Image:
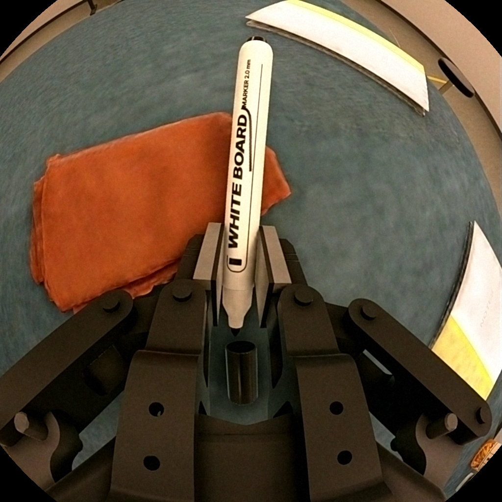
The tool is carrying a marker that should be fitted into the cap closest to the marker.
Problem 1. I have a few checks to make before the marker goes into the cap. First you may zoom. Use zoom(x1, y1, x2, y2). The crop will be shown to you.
zoom(180, 270, 290, 380)
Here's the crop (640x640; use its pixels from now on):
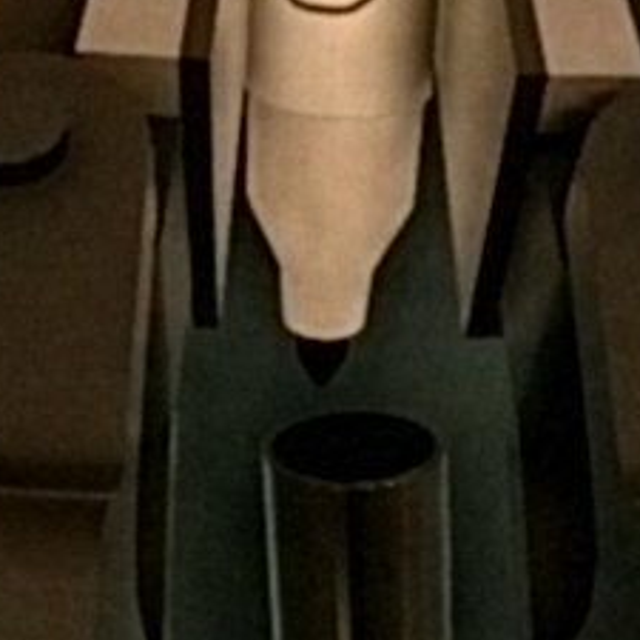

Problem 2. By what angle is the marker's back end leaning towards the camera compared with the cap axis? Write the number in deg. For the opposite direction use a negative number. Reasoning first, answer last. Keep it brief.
If it were straight, the marker would be seen about 67° from end-on
It's seen about 57° from end-on
Its back end leans 67 - 57 = 10° closer to the camera, so its leading end points farther from the camera
Answer: 10

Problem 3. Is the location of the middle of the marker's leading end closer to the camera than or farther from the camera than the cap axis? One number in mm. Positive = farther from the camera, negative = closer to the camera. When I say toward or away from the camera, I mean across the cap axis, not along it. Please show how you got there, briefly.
Leading end at (320, 380), cap at (353, 445)
Gap along the axis ≈ 5.1 mm
Pushed straight in, it lands at (322, 434)
Its miss has a component of 11.3 px farther from the camera
Scale that way ≈ 5.05 px/mm
Offset = 11.3 / 5.05 = 2.2 mm
Answer: 2.2
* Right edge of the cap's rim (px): (433, 442)
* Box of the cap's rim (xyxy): [273, 413, 432, 480]
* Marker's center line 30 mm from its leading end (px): (339, 36)
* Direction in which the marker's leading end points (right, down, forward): [-0.07, 0.98, 0.19]
